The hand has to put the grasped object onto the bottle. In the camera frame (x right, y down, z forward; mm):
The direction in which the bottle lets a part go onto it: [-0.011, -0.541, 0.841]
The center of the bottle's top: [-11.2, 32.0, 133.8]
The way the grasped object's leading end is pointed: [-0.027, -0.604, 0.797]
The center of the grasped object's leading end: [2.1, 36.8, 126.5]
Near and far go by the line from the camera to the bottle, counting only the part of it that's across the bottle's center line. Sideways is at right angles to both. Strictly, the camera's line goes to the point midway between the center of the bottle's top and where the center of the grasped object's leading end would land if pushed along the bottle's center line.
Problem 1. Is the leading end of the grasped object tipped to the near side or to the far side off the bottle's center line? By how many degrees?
near side, 4.4°
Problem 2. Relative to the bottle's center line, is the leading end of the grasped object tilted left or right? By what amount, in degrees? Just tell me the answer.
left, 1.1°
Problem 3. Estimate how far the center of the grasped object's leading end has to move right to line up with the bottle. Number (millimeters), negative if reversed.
-13.2
